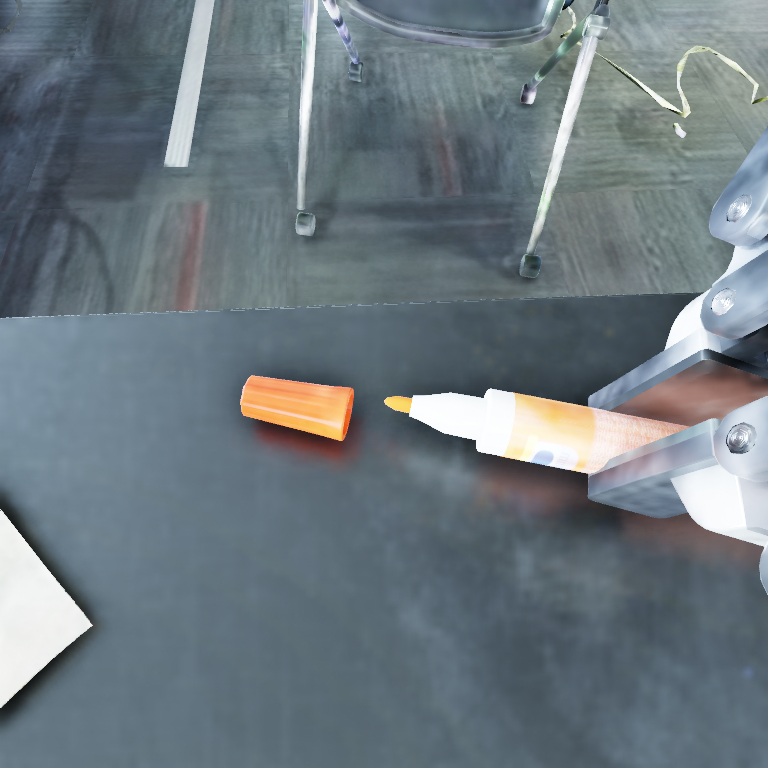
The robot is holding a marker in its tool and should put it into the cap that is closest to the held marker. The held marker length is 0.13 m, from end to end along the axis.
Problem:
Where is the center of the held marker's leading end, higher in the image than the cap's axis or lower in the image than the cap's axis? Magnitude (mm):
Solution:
Higher, 5.3 mm
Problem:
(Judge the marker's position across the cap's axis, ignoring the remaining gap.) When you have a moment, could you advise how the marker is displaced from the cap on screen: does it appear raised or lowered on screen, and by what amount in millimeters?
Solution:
Raised, 5.3 mm
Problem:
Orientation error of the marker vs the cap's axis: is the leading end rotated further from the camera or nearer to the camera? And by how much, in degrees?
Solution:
Further, 1 degree
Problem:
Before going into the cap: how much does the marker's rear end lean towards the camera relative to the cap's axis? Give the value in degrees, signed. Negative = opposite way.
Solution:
+1
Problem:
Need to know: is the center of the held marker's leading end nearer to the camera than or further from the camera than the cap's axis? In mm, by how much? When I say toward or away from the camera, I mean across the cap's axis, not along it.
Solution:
Can't tell exactly from this view: probably between 9.0 mm nearer and 1.0 mm further. I'd look again from closer, or from another side.
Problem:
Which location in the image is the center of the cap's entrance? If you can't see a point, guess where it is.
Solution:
[348, 414]
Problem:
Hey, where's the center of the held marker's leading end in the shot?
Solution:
[384, 400]
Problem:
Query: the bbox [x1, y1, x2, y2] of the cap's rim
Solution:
[343, 393, 352, 435]
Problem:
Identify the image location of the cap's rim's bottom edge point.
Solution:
[343, 435]
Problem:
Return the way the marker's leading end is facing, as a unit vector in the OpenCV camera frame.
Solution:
[-0.98, -0.19, 0.07]
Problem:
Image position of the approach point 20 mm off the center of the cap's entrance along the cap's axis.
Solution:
[422, 429]
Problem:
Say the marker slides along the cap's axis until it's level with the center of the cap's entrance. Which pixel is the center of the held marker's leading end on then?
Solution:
[349, 393]
